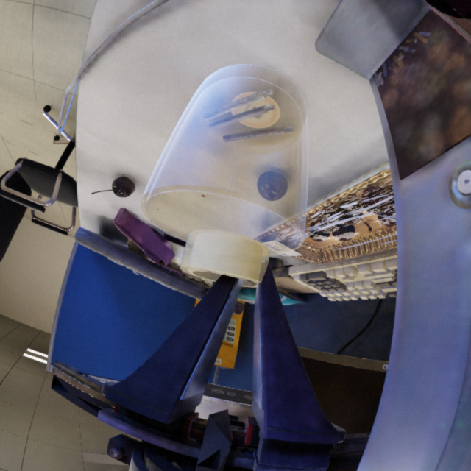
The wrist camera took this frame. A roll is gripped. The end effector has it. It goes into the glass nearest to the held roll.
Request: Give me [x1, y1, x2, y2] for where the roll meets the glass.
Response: [110, 70, 380, 340]
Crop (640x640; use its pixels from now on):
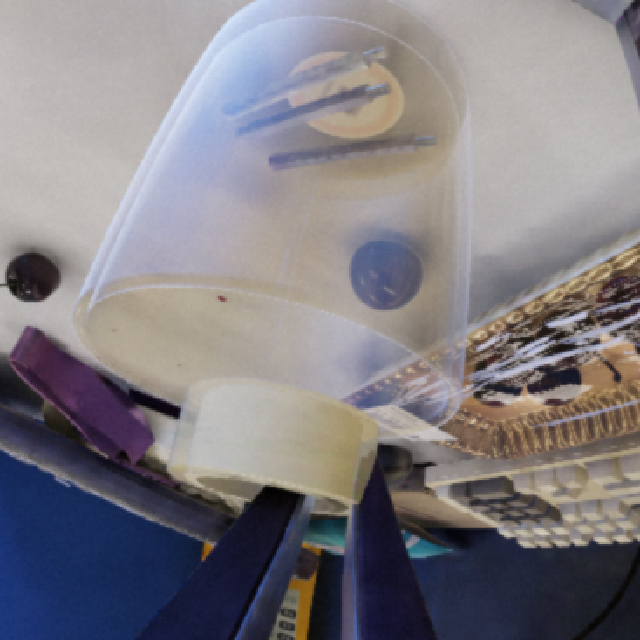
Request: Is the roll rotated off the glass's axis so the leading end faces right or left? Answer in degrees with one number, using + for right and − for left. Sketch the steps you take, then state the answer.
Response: Leading end at (282, 414)
10 mm back along its center line: (272, 460)
If it were straight, that would be at (272, 460)
The difference has a component of 0.5 px right
At about 4.89 px/mm, that's 0.5 / 4.89 = 0.1 mm
Its tail end leans asin(0.1 / 10) = 1° that way, so its leading end points left
Answer: -1
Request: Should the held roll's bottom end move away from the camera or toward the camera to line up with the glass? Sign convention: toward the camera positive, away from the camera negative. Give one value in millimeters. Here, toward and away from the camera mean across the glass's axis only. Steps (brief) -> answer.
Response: Leading end at (282, 414), glass at (261, 379)
Gap along the axis ≈ 4.4 mm
Pushed straight in, it lands at (286, 394)
Its miss has a component of 8.9 px away from the camera
Scale that way ≈ 1.57 px/mm
Offset = 8.9 / 1.57 = 5.7 mm
Answer: +5.7
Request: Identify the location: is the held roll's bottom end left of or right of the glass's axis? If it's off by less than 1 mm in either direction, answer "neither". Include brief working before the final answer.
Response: Leading end at (282, 414), glass at (261, 379)
Gap along the axis ≈ 4.4 mm
Pushed straight in, it lands at (286, 394)
Its miss has a component of 27.6 px right
Scale that way ≈ 4.84 px/mm
Offset = 27.6 / 4.84 = 5.7 mm
Answer: Right
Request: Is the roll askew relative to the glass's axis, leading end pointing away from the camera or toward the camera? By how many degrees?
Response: 1° toward
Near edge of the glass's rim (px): (275, 293)
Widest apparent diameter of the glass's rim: 370 px
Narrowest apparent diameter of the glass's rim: 131 px
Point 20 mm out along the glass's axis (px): (239, 475)
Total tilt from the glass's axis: 1°
